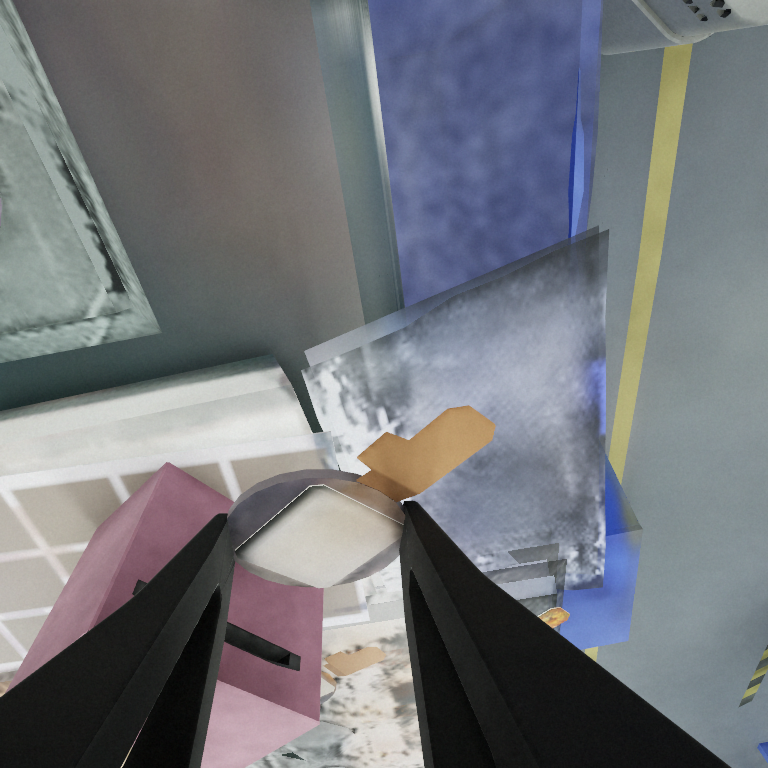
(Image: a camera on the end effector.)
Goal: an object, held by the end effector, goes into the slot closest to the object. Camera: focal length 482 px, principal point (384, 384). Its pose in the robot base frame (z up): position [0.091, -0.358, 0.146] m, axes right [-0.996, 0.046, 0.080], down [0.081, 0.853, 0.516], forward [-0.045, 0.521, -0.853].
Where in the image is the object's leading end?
(268, 576)

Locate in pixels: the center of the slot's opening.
(224, 630)

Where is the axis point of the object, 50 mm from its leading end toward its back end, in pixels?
(403, 468)

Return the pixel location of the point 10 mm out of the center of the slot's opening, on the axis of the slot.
(250, 612)

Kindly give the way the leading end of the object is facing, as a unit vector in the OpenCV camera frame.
[-0.65, 0.61, 0.45]

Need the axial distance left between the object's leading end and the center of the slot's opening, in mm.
17 mm

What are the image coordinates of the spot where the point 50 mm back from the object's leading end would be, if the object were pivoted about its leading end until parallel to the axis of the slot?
(420, 462)

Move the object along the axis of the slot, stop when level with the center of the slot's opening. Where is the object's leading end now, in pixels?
(226, 608)

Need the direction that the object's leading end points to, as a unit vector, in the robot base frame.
[0.67, 0.73, -0.12]

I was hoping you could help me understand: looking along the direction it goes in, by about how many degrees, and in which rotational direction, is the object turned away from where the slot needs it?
5° counterclockwise

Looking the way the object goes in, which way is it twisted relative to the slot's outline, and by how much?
Counterclockwise, 5°

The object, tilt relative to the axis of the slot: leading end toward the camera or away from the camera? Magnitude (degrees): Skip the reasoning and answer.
Away, 10 degrees

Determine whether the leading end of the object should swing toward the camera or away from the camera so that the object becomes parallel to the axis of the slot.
Toward

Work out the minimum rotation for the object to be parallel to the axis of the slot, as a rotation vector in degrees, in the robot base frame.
[5, -5, -7]

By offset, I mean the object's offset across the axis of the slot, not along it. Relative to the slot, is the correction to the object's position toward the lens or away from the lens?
Toward the lens

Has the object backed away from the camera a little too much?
Yes
